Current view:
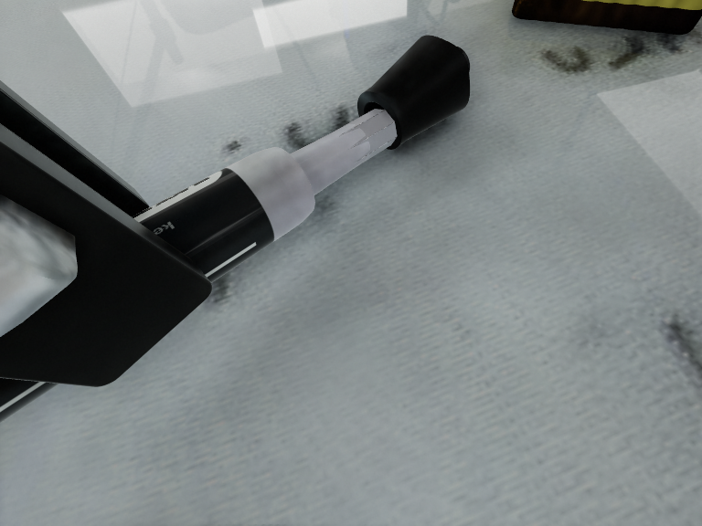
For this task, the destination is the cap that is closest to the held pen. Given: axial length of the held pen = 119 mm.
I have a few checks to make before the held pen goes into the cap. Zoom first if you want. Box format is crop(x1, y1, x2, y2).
crop(260, 60, 430, 230)
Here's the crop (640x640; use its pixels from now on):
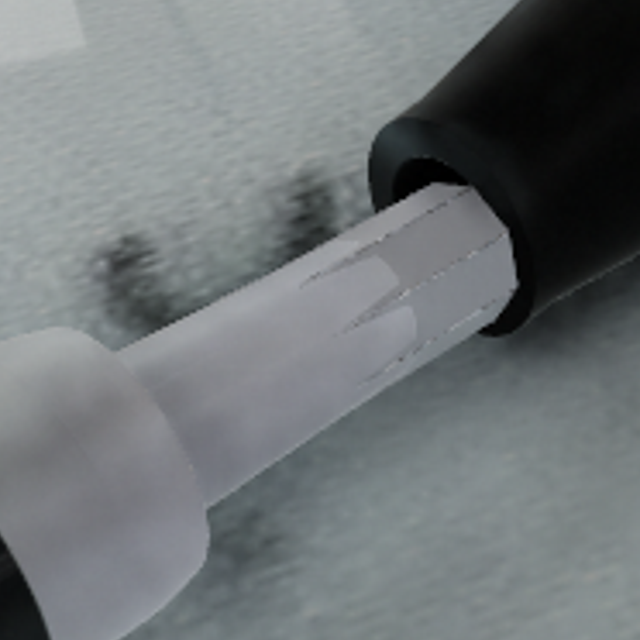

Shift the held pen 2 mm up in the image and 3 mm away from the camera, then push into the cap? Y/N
No. Swing the held pen's rear end 5.3° down in the image and 7.5° away from the camera, pivoting on its leading end. Then make that move, and slide it straight in.
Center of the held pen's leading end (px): [464, 252]
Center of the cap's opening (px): [448, 233]
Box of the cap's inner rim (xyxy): [393, 158, 504, 302]
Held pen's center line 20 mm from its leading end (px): [224, 395]
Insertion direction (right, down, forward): [0.73, -0.64, 0.26]
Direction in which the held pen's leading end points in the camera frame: [0.72, -0.56, 0.40]
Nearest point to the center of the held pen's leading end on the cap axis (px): [433, 244]
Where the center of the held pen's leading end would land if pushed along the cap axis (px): [479, 241]
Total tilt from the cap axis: 9.1°
